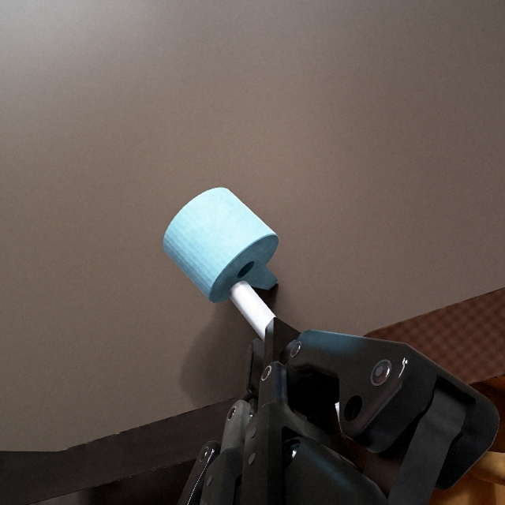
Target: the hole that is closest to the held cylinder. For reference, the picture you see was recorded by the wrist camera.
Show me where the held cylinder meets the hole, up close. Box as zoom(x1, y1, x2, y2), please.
zoom(170, 250, 280, 360)
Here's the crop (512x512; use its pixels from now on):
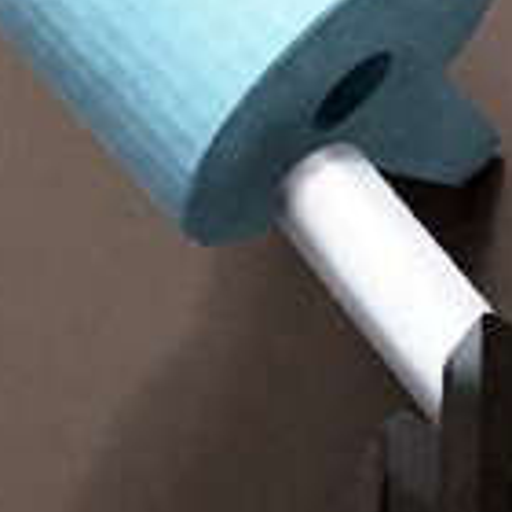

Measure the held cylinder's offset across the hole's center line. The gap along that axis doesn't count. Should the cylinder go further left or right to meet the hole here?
right

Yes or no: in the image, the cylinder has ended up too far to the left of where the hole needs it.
Yes

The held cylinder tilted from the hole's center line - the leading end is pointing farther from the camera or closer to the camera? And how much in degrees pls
Farther, 11°

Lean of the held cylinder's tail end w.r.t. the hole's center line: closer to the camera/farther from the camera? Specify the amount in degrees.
Closer, 11°

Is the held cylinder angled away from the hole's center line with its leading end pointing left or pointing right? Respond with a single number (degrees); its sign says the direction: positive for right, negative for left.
4

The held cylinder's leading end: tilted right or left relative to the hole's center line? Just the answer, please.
Right

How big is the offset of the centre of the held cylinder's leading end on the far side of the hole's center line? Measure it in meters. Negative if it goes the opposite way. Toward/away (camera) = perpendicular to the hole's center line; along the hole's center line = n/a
-0.007

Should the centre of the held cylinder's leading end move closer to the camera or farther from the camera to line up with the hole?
Farther

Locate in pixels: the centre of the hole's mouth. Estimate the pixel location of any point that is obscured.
x=352, y=91

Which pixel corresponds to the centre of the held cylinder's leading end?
x=313, y=180

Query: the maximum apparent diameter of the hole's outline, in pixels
110 px

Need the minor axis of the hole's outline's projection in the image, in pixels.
33 px

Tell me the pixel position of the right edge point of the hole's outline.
x=391, y=53

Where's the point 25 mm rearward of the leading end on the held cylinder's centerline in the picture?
x=445, y=343

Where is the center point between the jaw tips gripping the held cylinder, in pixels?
x=504, y=434

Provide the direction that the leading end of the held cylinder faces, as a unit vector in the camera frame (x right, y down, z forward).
[-0.58, -0.65, 0.50]

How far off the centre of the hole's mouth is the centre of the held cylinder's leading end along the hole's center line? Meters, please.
0.006 m

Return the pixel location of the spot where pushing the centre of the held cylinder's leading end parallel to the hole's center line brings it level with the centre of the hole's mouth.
x=276, y=141
